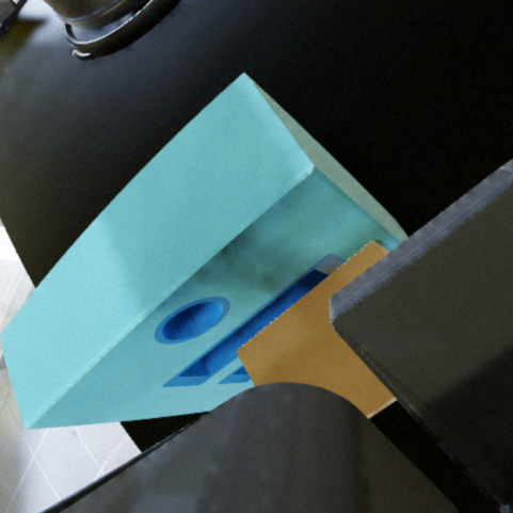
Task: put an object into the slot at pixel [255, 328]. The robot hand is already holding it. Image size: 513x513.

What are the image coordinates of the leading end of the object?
(309, 300)
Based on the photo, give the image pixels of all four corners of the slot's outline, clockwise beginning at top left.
(177, 376), (314, 268), (336, 278), (209, 375)
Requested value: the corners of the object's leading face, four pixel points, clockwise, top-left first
(233, 350), (372, 239), (387, 248), (259, 351)
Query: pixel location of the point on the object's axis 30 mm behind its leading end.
(371, 396)
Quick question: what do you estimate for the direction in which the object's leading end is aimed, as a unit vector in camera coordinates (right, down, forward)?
[-0.52, -0.77, 0.37]
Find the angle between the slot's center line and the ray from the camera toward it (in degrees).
71°
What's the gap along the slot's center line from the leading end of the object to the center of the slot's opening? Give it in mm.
2.5 mm
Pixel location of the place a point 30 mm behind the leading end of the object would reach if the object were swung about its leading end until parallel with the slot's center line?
(370, 396)
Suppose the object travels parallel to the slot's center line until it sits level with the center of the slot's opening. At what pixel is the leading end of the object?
(305, 293)
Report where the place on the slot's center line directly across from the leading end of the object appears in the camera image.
(259, 336)
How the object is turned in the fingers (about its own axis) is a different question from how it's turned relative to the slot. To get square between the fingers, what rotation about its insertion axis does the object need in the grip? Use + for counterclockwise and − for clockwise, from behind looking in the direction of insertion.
-2°
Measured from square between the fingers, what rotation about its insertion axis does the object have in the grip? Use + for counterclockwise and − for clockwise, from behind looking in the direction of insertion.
2°
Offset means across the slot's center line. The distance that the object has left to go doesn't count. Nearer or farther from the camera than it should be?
nearer
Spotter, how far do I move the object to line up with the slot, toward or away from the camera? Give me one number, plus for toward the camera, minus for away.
-4.7 mm
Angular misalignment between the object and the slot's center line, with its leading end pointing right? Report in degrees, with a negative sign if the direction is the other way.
0
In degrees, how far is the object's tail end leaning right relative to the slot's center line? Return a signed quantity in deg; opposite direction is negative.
0
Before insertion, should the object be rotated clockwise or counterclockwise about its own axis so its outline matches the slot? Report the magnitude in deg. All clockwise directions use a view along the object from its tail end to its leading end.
clockwise, 2°
